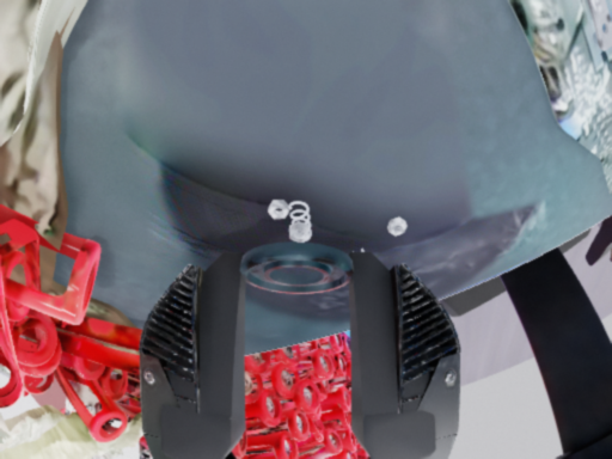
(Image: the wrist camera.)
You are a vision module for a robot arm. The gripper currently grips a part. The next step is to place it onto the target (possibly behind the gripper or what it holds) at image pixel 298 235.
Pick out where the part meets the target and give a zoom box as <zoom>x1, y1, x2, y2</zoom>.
<zoom>220, 190, 370, 340</zoom>
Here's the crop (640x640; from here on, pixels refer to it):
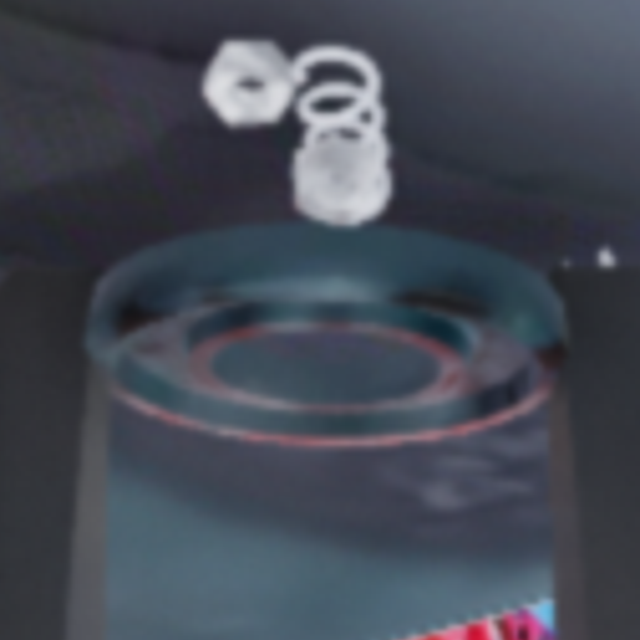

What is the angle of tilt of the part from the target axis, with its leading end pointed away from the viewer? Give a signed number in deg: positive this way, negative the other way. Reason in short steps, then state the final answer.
If it were straight, the part would be seen about 50° from end-on
It's seen about 69° from end-on
Its back end leans 69 - 50 = 19° away from the viewer, so its leading end points toward the viewer
Answer: -19

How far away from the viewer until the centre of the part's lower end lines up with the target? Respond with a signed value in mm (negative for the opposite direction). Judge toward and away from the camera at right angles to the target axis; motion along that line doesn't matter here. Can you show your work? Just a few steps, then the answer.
Leading end at (327, 323), target at (334, 194)
Gap along the axis ≈ 17.9 mm
Pushed straight on, it lands at (328, 198)
Its miss has a component of 3.5 px away from the viewer
Scale that way ≈ 6.6 px/mm
Offset = 3.5 / 6.6 = 0.5 mm
Answer: -0.5

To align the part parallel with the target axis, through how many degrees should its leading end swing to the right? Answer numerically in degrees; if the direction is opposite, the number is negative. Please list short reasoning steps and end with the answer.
Leading end at (327, 323)
10 mm back along its center line: (325, 420)
If it were straight, that would be at (326, 404)
The difference has a component of 1.3 px to the left
At about 10.43 px/mm, that's 1.3 / 10.43 = 0.1 mm
Its back end leans asin(0.1 / 10) = 1° that way, so its leading end points to the right
Answer: -1
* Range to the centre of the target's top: 13.6 cm
